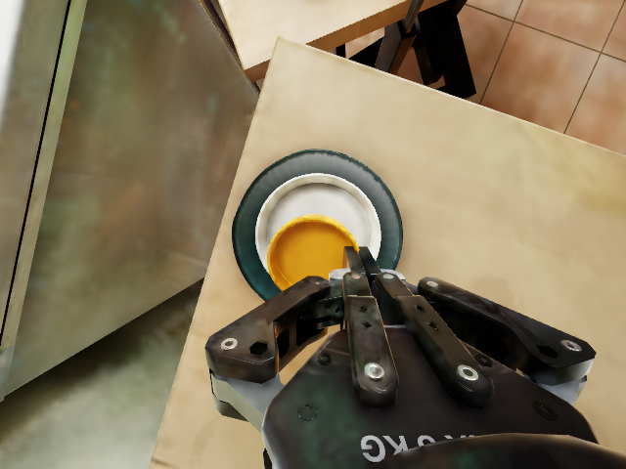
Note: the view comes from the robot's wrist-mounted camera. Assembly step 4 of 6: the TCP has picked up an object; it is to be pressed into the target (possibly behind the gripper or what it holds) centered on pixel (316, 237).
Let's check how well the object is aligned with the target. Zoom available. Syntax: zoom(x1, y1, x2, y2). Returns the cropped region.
zoom(200, 100, 450, 350)
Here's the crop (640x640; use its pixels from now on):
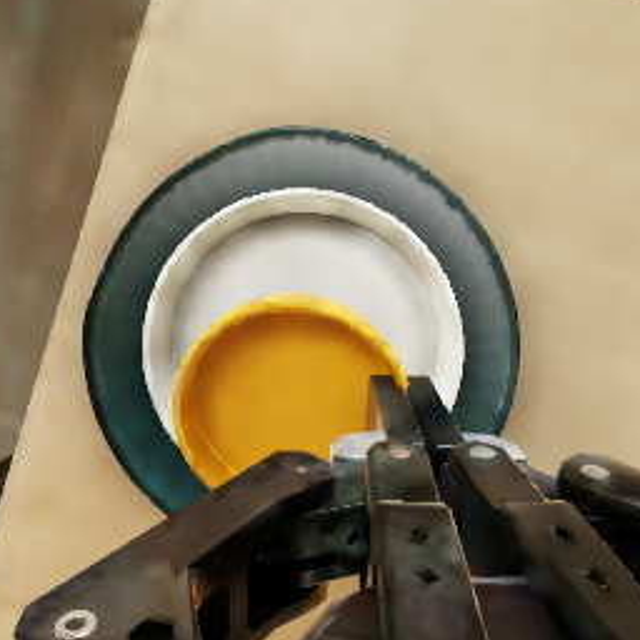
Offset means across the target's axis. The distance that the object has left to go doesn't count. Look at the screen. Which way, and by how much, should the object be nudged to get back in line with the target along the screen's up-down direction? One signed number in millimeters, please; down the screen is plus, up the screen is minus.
-9 mm
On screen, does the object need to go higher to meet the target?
Yes
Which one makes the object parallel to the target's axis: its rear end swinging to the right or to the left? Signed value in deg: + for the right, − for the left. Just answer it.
2
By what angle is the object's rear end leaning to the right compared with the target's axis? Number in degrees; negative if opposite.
-2
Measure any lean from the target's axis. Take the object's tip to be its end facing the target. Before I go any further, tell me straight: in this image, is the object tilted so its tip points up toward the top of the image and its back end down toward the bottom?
Yes
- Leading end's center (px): [293, 399]
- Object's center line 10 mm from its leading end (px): [290, 415]
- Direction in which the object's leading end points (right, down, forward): [0.08, -0.33, 0.94]
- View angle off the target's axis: 8 degrees
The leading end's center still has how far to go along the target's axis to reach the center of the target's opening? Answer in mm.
Hard to tell from nearly end-on: roughly 13 to 34 mm. A side view would help.
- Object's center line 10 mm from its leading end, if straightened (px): [292, 407]
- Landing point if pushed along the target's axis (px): [297, 383]
